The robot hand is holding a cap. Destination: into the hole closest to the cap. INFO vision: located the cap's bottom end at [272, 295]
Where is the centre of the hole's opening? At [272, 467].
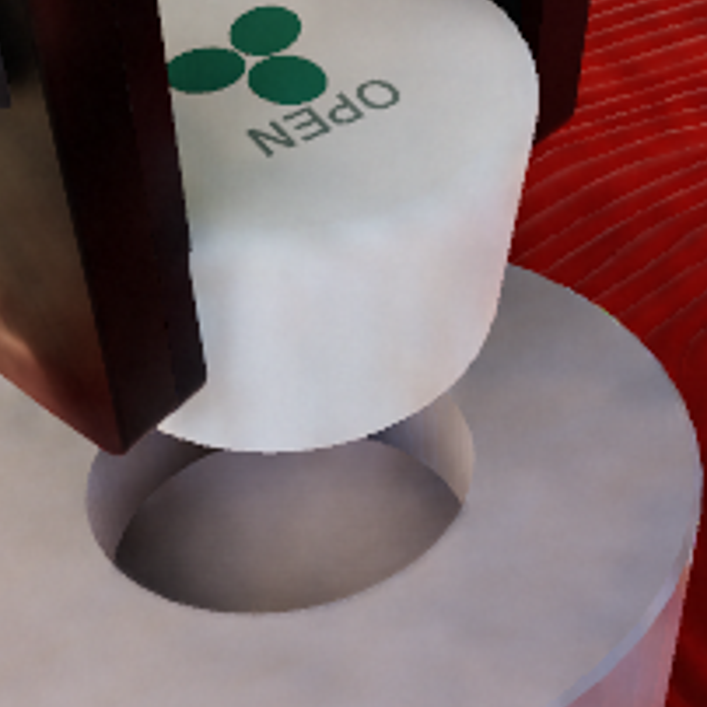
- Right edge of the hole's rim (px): [470, 433]
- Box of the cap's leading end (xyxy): [60, 155, 493, 461]
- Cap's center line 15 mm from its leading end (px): [277, 108]
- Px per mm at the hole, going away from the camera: 8.4
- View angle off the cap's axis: 46°
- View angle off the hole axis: 47°
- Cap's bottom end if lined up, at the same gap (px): [244, 290]
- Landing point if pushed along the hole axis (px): [297, 473]
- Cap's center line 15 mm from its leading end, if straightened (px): [244, 93]

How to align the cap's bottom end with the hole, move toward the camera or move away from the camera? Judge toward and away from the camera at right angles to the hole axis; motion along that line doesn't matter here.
Away

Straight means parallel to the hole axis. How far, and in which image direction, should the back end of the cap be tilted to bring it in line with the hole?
7° to the left

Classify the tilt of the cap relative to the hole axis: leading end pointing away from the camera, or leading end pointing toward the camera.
Away
